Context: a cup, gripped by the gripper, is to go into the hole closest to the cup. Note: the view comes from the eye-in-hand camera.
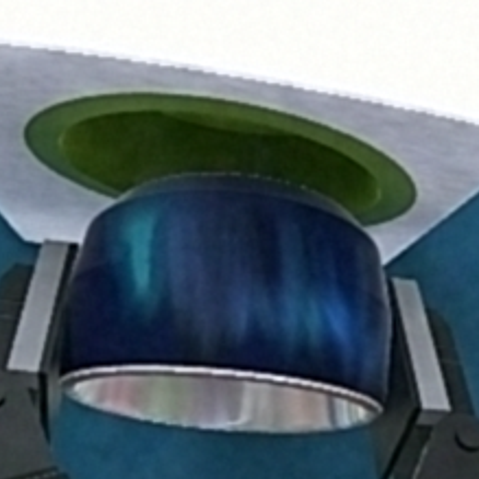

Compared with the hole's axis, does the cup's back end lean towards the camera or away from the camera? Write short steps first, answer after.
If it were straight, the cup would be seen about 76° from end-on
It's seen about 68° from end-on
Its back end leans 76 - 68 = 8° towards the camera, so its leading end points away from the camera
Final answer: towards

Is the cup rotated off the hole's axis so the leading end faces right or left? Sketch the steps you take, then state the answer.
Leading end at (235, 225)
30 mm back along its center line: (222, 372)
If it were straight, that would be at (211, 373)
The difference has a component of 9.9 px right
At about 5.21 px/mm, that's 9.9 / 5.21 = 1.9 mm
Its back end leans asin(1.9 / 30) = 4° that way, so its leading end points left
Final answer: left

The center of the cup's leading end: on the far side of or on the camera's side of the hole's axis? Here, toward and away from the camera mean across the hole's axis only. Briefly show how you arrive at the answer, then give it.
Leading end at (235, 225), hole at (218, 175)
Gap along the axis ≈ 8.8 mm
Pushed straight in, it lands at (241, 184)
Its miss has a component of 4.6 px away from the camera
Scale that way ≈ 1.47 px/mm
Offset = 4.6 / 1.47 = 3.1 mm
Final answer: far side

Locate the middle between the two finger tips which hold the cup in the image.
(226, 299)

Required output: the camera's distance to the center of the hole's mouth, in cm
16.0 cm
